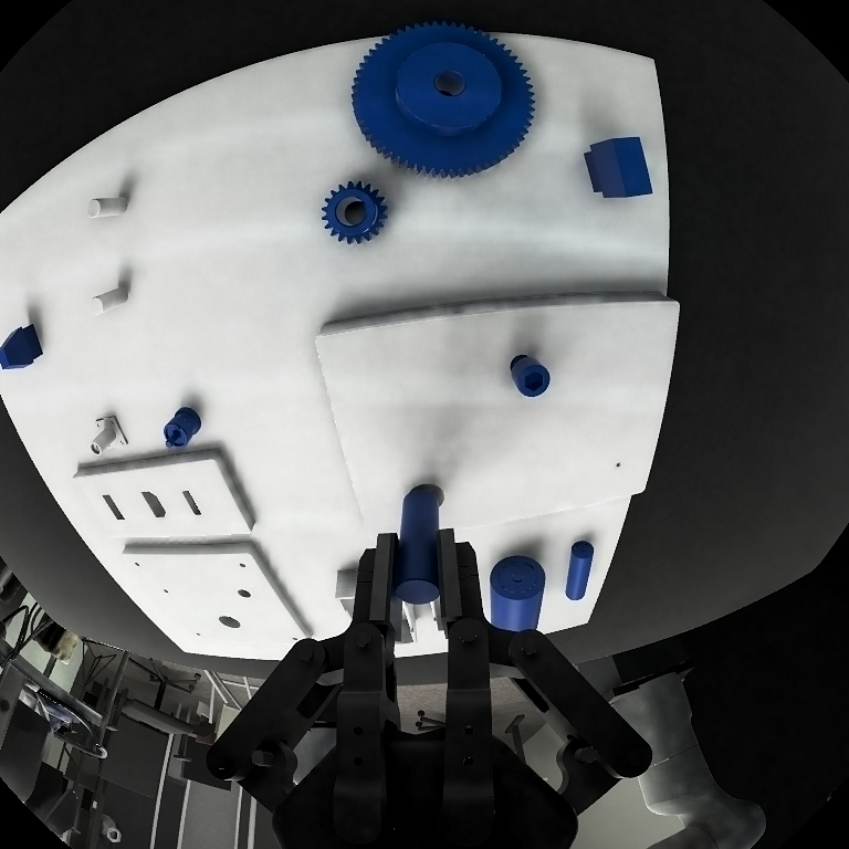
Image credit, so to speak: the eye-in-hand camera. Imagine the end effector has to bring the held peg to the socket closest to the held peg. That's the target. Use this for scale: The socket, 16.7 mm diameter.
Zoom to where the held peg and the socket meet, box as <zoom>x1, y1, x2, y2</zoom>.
<zoom>340, 450, 500, 610</zoom>
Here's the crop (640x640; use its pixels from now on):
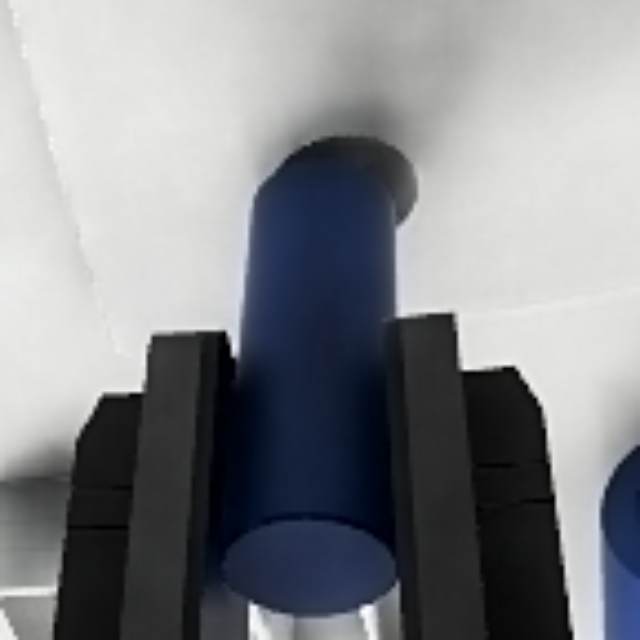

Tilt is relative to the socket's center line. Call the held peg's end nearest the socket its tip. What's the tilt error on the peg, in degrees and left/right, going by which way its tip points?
5.2° right

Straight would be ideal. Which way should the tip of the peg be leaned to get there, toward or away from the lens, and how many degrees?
Toward the lens, 1.5°

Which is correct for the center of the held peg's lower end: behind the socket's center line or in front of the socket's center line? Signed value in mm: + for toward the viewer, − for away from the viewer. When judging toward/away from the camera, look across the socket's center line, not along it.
0.9

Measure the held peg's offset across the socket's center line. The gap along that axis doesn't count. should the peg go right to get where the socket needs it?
yes

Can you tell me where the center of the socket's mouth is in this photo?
(344, 193)

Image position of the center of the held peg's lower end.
(323, 212)

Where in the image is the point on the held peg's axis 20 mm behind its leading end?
(318, 340)

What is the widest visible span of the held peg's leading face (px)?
145

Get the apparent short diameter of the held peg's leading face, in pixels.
108

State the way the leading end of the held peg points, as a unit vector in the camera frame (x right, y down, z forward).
[0.02, -0.48, 0.87]

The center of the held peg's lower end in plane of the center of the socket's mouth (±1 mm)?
no

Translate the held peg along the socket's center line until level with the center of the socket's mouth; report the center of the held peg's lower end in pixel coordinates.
(321, 189)
